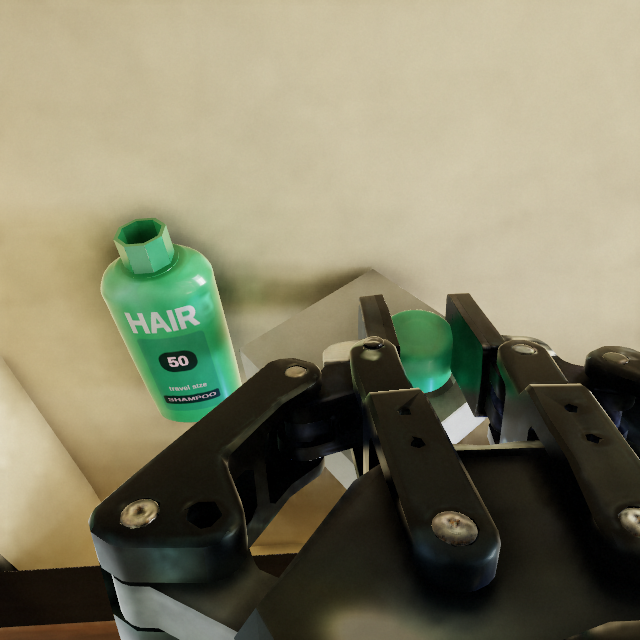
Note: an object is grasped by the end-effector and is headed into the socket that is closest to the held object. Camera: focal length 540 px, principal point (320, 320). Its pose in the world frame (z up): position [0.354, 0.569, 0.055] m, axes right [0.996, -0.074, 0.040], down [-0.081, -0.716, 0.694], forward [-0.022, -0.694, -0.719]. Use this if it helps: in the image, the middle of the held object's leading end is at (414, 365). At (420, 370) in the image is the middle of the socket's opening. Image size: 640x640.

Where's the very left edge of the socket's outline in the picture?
(383, 366)
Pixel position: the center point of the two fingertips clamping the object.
(412, 323)
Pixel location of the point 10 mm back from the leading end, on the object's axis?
(416, 344)
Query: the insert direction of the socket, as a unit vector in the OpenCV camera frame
[0.07, 0.72, 0.69]
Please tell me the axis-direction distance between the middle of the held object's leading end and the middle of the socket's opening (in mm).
6.9 mm
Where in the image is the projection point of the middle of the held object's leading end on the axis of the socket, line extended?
(421, 356)
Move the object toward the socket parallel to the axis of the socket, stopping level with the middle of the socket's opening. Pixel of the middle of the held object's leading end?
(413, 379)
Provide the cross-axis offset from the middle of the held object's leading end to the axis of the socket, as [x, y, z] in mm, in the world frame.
[2.8, 0.0, -3.8]
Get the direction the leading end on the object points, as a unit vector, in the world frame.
[0.00, -1.00, 0.02]
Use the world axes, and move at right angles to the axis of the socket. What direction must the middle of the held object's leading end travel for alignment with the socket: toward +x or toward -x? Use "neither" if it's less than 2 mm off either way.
+x
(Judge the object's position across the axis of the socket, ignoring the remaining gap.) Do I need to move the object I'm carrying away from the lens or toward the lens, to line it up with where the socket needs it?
I need to move it away from the lens.
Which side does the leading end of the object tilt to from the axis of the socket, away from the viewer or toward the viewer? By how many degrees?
Toward, 1 deg
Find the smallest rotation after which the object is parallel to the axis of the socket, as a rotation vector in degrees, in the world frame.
[1, 0, 0]
